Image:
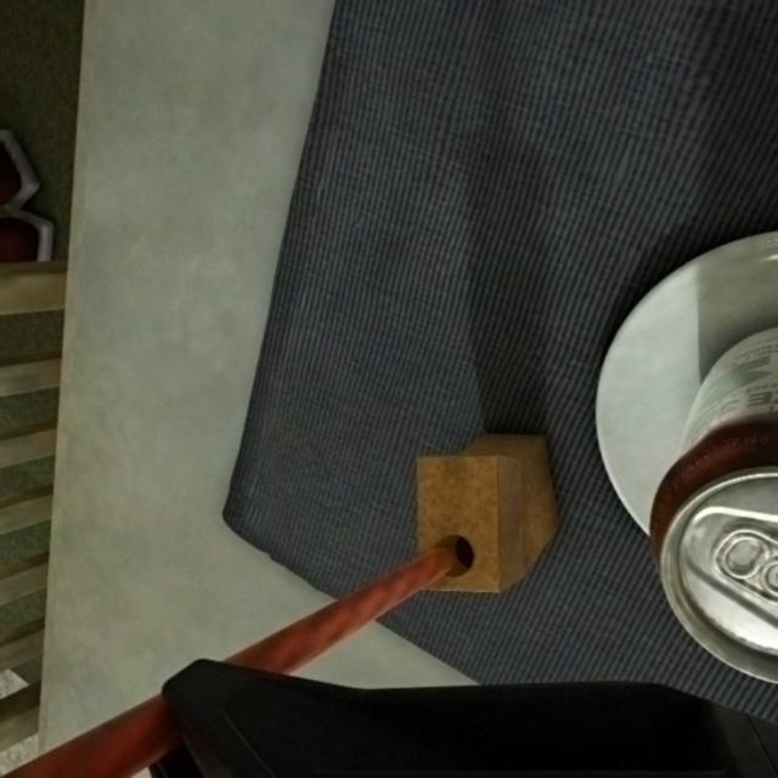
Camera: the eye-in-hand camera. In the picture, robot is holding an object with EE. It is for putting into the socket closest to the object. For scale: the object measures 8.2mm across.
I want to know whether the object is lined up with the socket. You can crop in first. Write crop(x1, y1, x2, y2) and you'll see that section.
crop(400, 500, 530, 630)
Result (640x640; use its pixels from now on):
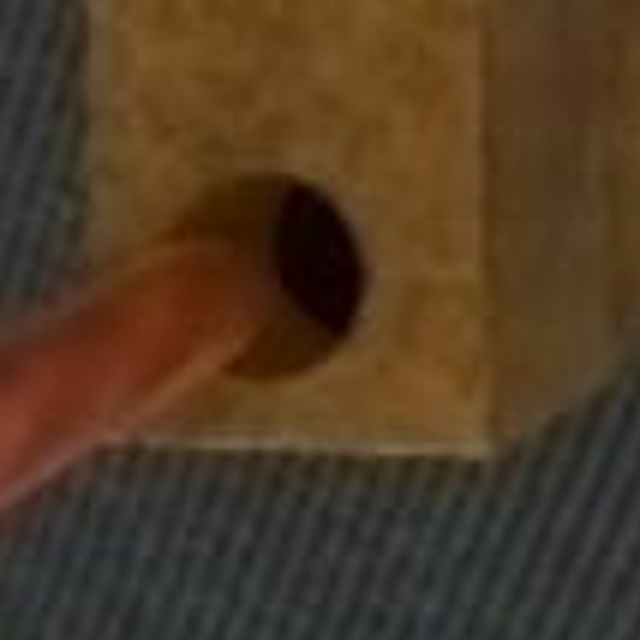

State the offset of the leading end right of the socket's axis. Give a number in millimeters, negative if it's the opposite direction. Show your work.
Leading end at [203, 299], socket at [262, 275]
Gap along the axis ≈ 7.9 mm
Pushed straight in, it lands at [232, 290]
Its miss has a component of 30.0 px left
Scale that way ≈ 14.24 px/mm
Offset = 30.0 / 14.24 = 2.1 mm
So: -2.1

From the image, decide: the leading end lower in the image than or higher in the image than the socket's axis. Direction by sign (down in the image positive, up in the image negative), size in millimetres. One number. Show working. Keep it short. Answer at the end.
Leading end at [203, 299], socket at [262, 275]
Gap along the axis ≈ 7.9 mm
Pushed straight in, it lands at [232, 290]
Its miss has a component of 15.4 px down in the image
Scale that way ≈ 14.91 px/mm
Offset = 15.4 / 14.91 = 1.0 mm
So: 1.0

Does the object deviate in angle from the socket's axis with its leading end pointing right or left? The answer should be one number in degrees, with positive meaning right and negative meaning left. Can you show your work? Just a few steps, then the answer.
Leading end at [203, 299]
30 mm back along its center line: [58, 384]
If it were straight, that would be at [75, 339]
The difference has a component of 18.2 px left
At about 16.21 px/mm, that's 18.2 / 16.21 = 1.1 mm
Its rear end leans asin(1.1 / 30) = 2° that way, so its leading end points right
So: 2

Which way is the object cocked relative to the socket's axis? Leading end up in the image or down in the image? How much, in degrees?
up, 5°

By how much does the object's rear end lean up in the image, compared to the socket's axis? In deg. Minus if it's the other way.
-5

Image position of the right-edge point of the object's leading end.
[263, 301]

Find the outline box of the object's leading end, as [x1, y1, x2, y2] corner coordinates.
[144, 237, 263, 361]

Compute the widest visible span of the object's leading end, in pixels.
127 px

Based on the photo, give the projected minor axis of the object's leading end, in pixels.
116 px

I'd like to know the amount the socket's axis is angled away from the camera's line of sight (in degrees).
14°

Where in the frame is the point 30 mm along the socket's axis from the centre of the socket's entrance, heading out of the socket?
[145, 311]

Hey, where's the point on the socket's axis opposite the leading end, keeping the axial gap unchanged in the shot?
[233, 284]
